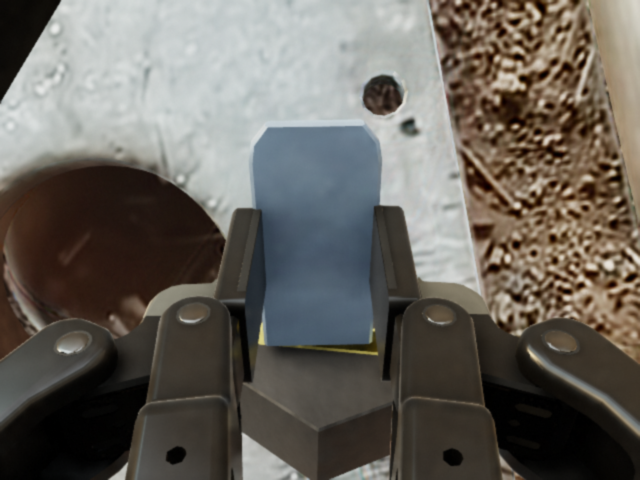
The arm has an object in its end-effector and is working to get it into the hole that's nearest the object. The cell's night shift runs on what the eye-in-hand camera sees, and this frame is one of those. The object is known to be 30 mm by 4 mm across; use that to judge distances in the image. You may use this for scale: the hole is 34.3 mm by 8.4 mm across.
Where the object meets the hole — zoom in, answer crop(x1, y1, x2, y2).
crop(110, 80, 480, 450)
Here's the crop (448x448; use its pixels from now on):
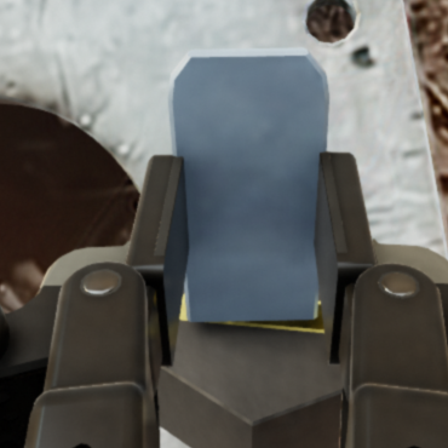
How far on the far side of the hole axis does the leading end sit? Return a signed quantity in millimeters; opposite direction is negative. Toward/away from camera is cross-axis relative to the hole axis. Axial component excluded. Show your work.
Leading end at [252, 314], hole at [266, 311]
Gap along the axis ≈ 3.4 mm
Pushed straight in, it lands at [251, 325]
Its miss has a component of 13.9 px toward the camera
Scale that way ≈ 3.06 px/mm
Offset = 13.9 / 3.06 = 4.5 mm
=> -4.5
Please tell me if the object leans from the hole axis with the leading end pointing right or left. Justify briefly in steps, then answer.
Leading end at [252, 314]
50 mm back along its center line: [249, 118]
If it were straight, that would be at [256, 124]
The difference has a component of 7.3 px left
At about 5.29 px/mm, that's 7.3 / 5.29 = 1.4 mm
Its rear end leans asin(1.4 / 50) = 2° that way, so its leading end points right
=> right
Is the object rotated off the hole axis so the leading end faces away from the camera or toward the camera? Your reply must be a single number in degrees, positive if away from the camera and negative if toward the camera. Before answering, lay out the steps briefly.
Leading end at [252, 314]
50 mm back along its center line: [249, 118]
If it were straight, that would be at [256, 124]
The difference has a component of 5.5 px away from the camera
At about 2.54 px/mm, that's 5.5 / 2.54 = 2.2 mm
Its rear end leans asin(2.2 / 50) = 3° that way, so its leading end points toward the camera
=> -3
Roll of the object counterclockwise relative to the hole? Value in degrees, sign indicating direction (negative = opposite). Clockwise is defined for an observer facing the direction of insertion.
7
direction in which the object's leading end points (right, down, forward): [0.01, 0.85, 0.53]
